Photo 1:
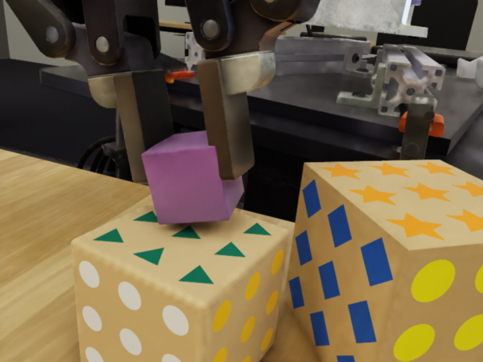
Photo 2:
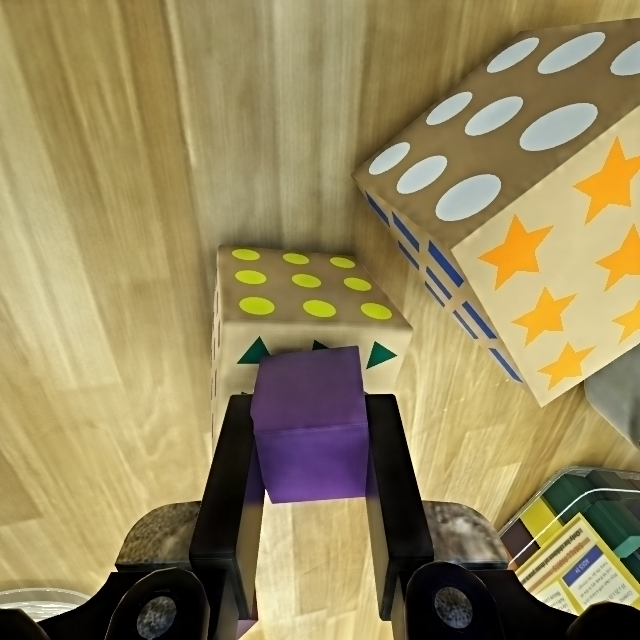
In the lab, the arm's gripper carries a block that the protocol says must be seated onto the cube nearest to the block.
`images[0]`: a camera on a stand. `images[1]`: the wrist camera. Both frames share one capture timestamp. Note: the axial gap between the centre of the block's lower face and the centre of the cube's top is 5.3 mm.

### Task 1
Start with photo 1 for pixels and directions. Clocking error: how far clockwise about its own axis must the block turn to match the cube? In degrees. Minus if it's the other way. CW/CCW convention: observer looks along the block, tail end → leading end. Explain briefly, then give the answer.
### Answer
Across its leading end, its midline runs from [171, 209] to [237, 205]
Matched to the cube, that would run from [177, 204] to [232, 210]
So it's rolled about 20° counterclockwise
So: 20
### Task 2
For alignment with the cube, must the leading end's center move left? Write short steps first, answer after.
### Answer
Leading end at [203, 207], cube at [187, 233]
Gap along the axis ≈ 5.3 mm
Pushed straight on, it lands at [203, 220]
Its miss has a component of 15.4 px right
Scale that way ≈ 2.85 px/mm
Offset = 15.4 / 2.85 = 5.4 mm
So: yes
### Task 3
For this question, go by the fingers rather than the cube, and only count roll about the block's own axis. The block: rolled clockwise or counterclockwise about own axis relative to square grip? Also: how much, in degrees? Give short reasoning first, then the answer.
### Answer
Across its leading end, its midline runs from [171, 209] to [237, 205]
Square in the fingers, that would run from [173, 207] to [236, 207]
So it's rolled about 8° counterclockwise
So: 8° counterclockwise
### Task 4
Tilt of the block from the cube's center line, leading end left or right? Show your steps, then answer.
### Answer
Leading end at [203, 207]
20 mm back along its center line: [192, 154]
If it were straight, that would be at [206, 154]
The difference has a component of 13.9 px left
At about 2.93 px/mm, that's 13.9 / 2.93 = 4.7 mm
Its tail end leans asin(4.7 / 20) = 14° that way, so its leading end points right
So: right
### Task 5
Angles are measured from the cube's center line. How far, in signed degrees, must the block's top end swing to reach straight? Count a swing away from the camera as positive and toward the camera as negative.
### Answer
-4°
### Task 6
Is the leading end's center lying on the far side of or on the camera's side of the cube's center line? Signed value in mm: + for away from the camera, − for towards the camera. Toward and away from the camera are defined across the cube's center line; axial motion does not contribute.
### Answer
9.8
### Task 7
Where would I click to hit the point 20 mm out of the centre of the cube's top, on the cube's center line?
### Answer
[189, 179]
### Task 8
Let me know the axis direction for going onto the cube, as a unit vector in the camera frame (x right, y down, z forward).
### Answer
[-0.08, 0.92, 0.38]
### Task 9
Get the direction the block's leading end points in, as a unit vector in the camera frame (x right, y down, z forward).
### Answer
[0.16, 0.93, 0.32]
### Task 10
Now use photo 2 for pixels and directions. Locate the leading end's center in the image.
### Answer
[316, 386]
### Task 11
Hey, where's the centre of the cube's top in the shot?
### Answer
[310, 402]
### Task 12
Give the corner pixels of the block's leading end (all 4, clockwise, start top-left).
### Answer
[260, 355], [358, 344], [366, 414], [280, 422]
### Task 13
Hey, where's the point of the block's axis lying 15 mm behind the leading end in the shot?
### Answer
[315, 430]
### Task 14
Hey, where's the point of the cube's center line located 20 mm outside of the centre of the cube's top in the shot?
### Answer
[327, 457]
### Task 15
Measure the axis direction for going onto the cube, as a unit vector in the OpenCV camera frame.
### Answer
[-0.24, -0.53, 0.82]
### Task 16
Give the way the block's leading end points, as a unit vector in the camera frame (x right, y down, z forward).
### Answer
[0.01, -0.57, 0.82]
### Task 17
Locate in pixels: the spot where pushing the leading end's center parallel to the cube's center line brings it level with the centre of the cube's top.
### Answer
[312, 373]
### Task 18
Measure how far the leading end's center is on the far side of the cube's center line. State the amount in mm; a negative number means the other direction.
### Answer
-10.7
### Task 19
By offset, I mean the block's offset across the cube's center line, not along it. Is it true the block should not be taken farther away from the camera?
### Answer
No
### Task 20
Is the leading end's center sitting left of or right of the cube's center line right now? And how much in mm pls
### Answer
3.2 mm right
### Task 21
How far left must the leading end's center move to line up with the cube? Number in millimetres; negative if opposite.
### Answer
3.2
